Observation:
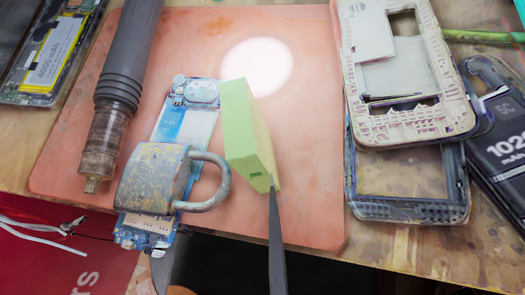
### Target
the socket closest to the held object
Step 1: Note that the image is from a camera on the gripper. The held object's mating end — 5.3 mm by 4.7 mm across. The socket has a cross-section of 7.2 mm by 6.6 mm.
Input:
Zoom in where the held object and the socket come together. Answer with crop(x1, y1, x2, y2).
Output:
crop(220, 140, 320, 240)
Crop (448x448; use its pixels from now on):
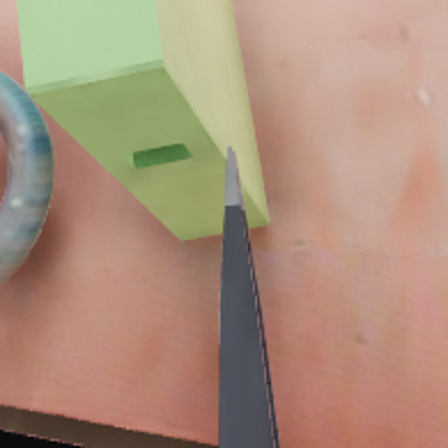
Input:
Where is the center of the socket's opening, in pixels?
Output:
[158, 156]
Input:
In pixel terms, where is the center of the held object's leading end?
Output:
[231, 149]
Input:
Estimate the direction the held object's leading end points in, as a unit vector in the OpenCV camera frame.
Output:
[-0.04, -0.92, 0.40]
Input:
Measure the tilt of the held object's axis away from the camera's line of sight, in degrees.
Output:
72
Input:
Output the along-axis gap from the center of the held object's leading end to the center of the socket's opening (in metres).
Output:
0.0010
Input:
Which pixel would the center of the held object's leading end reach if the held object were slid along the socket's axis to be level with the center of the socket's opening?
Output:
[229, 141]
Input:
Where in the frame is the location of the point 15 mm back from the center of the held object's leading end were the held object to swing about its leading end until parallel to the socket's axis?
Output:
[252, 278]
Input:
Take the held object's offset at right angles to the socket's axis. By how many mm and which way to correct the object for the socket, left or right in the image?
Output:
8.5 mm left
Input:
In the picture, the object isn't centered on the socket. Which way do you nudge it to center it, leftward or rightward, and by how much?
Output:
Leftward, 8.5 mm
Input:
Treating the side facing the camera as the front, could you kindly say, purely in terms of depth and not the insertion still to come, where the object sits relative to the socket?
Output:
In front of it
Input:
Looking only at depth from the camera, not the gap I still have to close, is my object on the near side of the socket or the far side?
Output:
It's on the near side.
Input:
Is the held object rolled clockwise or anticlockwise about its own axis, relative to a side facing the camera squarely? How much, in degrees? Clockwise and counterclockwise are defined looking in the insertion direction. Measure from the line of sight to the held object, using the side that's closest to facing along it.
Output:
12° anticlockwise
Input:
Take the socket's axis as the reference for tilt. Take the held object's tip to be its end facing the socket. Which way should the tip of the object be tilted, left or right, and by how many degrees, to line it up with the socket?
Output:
Left, 6 degrees
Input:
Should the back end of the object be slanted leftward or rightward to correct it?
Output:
It should be slanted rightward.
